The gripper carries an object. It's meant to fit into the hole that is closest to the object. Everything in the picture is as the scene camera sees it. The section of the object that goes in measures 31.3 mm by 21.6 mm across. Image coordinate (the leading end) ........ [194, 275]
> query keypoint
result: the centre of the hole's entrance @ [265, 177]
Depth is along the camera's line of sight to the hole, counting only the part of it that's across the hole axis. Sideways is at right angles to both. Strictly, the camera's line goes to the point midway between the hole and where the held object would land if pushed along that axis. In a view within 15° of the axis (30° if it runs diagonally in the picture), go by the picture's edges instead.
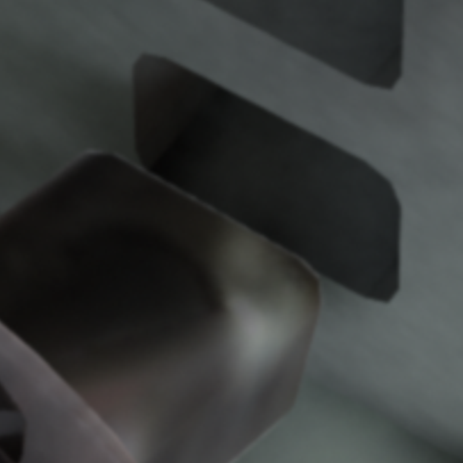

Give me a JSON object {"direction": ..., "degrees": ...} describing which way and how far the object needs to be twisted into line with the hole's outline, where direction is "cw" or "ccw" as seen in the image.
{"direction": "ccw", "degrees": 3}

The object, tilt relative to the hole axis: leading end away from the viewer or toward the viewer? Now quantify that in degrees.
16 degrees away

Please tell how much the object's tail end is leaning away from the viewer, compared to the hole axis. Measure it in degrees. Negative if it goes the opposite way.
-16

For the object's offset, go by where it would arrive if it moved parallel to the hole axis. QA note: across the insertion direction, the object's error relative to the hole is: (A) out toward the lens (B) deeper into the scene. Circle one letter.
B

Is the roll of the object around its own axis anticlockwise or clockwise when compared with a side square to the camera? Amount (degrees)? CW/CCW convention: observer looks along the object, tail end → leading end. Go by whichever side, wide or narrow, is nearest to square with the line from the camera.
26 degrees anticlockwise
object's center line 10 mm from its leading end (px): [140, 322]
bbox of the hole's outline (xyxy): [130, 37, 401, 316]
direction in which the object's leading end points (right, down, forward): [0.53, -0.48, 0.70]
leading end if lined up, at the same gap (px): [193, 262]
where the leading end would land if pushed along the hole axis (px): [266, 190]
